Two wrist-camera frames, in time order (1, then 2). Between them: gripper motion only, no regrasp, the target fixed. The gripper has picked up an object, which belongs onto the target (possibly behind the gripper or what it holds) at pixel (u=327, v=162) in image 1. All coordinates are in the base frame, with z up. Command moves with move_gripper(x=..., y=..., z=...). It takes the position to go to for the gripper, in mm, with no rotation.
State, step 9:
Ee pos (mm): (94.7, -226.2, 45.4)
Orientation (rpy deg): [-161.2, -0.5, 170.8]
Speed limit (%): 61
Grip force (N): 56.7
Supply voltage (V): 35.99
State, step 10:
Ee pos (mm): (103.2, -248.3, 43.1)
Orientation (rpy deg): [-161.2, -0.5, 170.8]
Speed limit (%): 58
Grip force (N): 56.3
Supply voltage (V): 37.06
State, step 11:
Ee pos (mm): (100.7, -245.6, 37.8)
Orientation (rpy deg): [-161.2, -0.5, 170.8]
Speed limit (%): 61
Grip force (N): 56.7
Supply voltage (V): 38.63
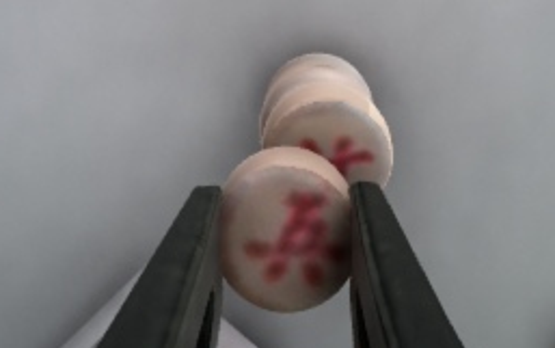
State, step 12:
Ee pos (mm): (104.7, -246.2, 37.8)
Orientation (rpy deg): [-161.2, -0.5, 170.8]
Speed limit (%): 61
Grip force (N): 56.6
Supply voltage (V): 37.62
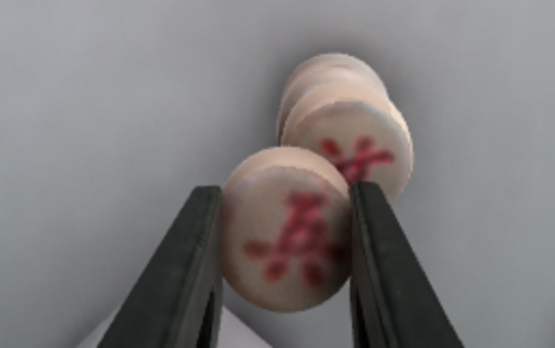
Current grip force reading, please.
56.6 N
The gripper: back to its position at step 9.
move_gripper(x=94.7, y=-226.2, z=45.4)
